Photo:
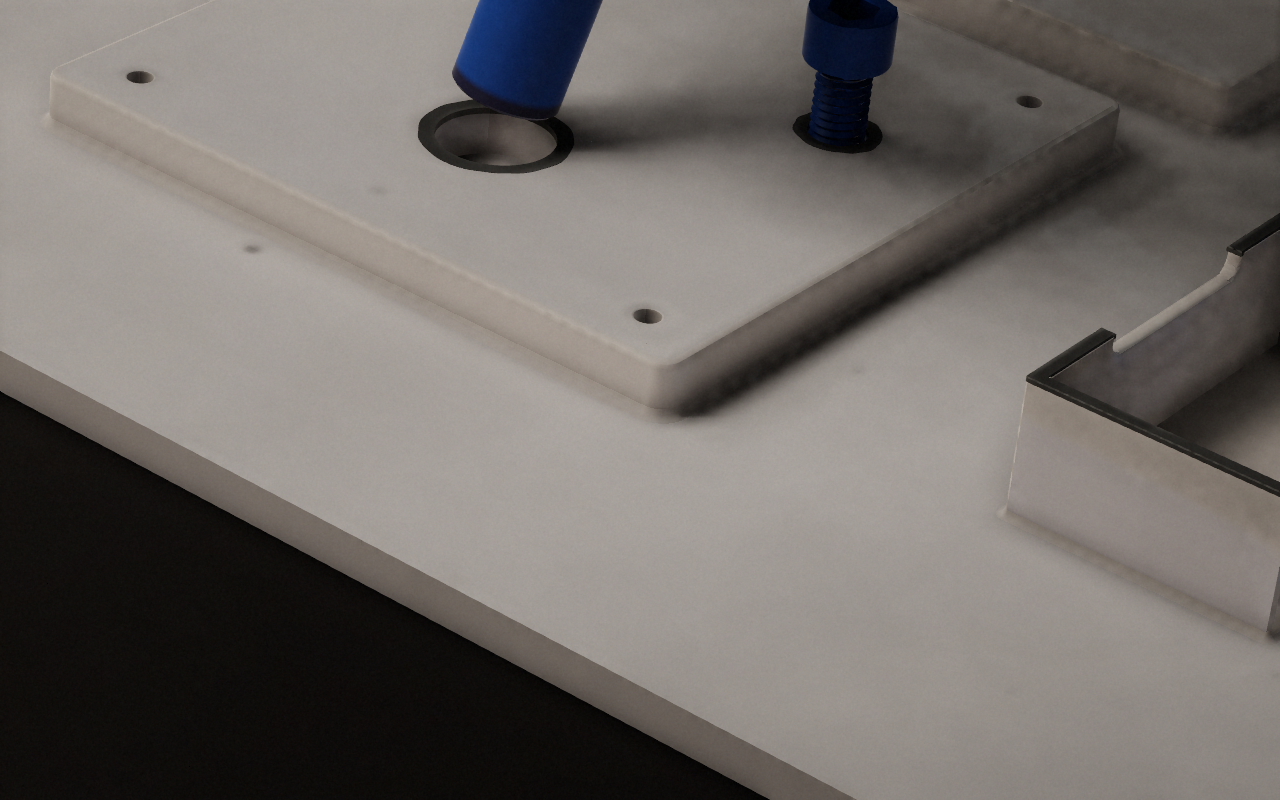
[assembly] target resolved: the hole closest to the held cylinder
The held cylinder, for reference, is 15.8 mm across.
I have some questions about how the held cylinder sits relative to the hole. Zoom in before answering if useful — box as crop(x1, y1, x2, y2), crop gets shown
crop(330, 0, 630, 300)
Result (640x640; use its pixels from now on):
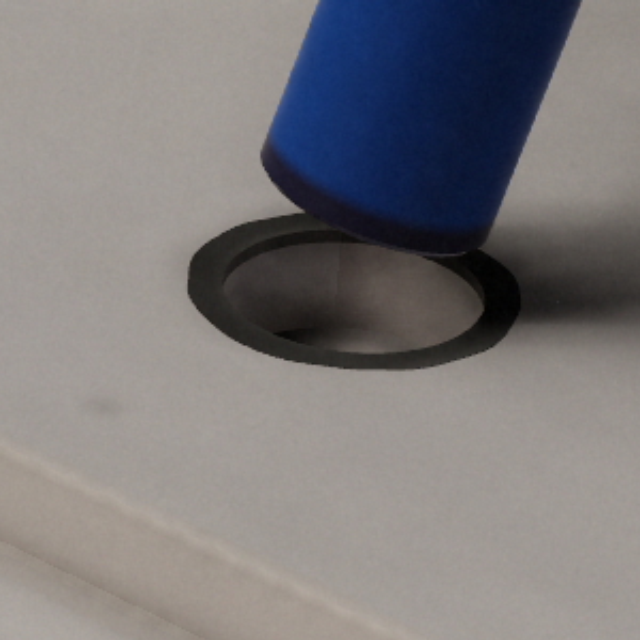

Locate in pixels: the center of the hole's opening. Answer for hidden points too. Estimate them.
[353, 290]

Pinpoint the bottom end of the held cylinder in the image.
[372, 199]

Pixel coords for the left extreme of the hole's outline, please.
[221, 279]

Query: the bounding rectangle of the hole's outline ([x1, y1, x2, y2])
[221, 230, 485, 353]

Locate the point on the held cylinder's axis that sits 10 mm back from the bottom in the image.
[424, 64]

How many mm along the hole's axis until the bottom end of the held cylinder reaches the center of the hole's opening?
5.6 mm

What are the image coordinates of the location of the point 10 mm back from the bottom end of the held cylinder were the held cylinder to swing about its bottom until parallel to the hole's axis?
[384, 61]

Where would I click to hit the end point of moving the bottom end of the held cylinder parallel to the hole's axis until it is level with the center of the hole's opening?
[365, 276]

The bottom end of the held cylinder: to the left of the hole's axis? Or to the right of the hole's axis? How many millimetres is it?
0.7 mm right

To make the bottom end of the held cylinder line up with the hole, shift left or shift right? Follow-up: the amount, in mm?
0.7 mm left

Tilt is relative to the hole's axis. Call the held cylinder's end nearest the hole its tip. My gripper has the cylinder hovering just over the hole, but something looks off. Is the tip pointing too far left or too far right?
Too far left.

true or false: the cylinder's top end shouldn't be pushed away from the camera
true

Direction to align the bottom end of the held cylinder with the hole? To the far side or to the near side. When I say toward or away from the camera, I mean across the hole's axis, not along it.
near side

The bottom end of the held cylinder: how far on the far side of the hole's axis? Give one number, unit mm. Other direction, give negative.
+2.2

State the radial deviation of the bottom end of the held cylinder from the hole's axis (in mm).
2.3
